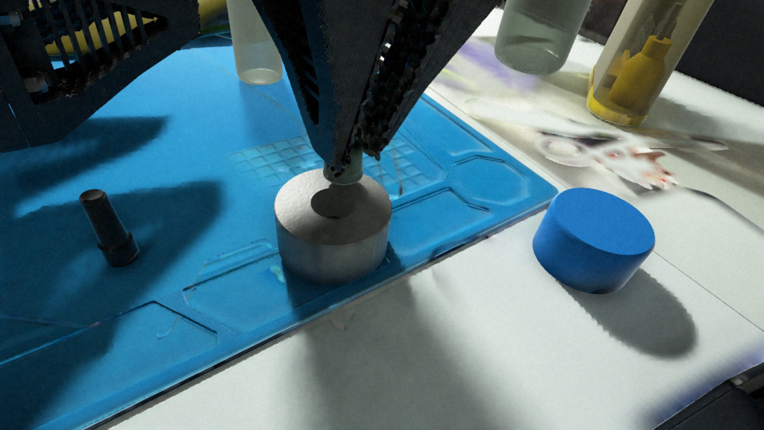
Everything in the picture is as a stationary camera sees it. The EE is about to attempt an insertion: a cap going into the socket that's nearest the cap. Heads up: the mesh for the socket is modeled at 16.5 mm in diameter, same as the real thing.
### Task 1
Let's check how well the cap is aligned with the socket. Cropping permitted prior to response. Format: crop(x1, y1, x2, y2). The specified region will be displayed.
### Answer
crop(290, 140, 390, 240)
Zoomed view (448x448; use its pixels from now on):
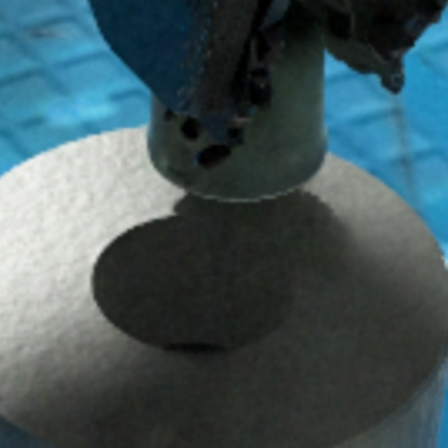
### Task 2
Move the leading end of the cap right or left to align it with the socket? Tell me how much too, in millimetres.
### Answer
3.0 mm left
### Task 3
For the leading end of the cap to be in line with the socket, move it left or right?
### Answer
Left
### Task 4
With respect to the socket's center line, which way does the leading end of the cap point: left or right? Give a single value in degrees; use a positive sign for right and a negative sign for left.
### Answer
1.7
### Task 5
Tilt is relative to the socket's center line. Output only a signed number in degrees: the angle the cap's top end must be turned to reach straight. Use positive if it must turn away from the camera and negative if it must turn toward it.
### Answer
-3.5
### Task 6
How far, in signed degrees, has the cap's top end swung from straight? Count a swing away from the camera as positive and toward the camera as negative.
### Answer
+3.5°
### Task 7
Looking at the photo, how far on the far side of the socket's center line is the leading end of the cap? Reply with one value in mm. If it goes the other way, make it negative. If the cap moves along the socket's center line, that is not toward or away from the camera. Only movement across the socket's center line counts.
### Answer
11.3
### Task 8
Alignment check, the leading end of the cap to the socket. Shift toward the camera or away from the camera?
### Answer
Toward
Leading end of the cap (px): (237, 148)
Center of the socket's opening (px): (196, 281)
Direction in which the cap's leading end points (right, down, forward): [-0.06, 0.77, 0.64]
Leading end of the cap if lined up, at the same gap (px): (197, 236)
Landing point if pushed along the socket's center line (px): (235, 192)
